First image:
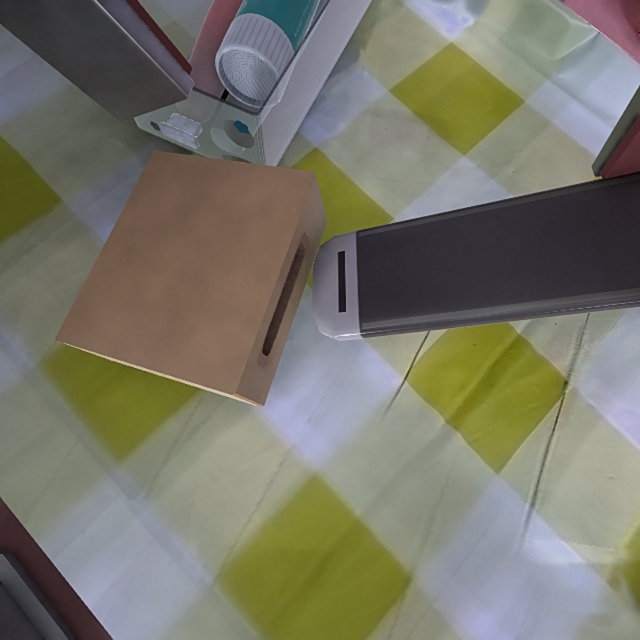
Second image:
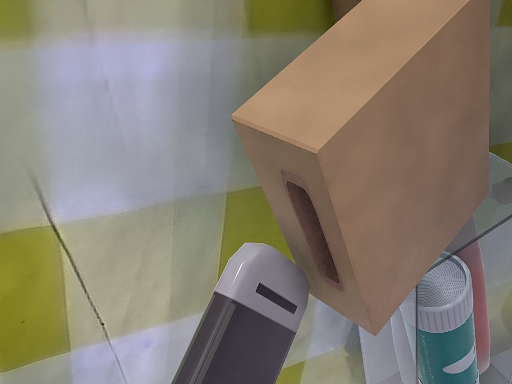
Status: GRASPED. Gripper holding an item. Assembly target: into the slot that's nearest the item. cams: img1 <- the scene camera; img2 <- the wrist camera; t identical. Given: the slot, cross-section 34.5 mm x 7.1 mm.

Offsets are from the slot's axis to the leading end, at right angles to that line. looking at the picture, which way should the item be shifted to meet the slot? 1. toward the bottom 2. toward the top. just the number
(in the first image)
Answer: 1
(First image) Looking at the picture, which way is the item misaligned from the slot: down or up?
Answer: Up
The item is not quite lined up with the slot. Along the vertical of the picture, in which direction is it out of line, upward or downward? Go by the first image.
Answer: Upward
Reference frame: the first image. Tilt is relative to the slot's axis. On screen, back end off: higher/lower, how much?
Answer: Higher, 20°
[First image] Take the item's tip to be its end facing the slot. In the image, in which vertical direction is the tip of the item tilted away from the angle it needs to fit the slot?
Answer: Down
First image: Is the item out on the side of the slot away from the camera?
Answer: Yes
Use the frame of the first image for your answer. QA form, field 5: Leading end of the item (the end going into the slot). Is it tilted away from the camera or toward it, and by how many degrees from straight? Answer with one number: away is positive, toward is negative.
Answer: 5°
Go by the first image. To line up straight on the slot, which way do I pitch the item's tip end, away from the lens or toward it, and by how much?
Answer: Toward the lens, 5°
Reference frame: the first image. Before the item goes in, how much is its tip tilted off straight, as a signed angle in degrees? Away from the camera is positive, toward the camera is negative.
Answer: +5°
